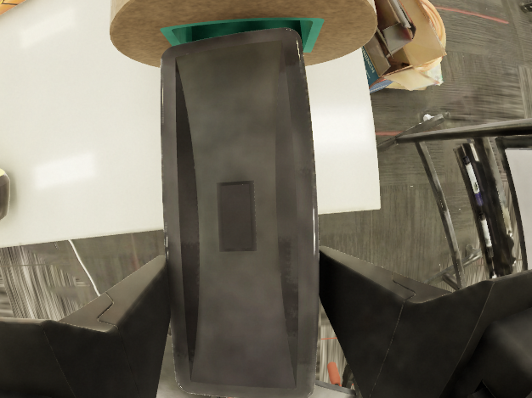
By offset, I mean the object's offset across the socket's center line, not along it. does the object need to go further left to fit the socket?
no
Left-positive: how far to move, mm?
-3 mm
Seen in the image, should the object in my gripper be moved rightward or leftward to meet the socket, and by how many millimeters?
Rightward, 3 mm
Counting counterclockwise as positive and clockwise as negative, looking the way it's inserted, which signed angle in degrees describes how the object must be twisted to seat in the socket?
-8°
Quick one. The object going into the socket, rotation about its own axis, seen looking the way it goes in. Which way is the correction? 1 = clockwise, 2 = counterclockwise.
1
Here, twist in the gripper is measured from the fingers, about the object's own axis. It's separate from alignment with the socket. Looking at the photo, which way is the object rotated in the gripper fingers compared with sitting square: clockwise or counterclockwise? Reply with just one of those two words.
counterclockwise
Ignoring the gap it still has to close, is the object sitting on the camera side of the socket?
Yes
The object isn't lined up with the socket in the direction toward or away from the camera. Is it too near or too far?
Too near
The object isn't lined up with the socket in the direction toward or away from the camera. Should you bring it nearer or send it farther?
Farther
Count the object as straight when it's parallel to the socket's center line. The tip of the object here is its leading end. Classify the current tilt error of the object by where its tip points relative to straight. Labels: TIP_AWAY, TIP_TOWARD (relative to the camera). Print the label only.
TIP_AWAY
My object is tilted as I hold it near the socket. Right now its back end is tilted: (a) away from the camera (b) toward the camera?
b
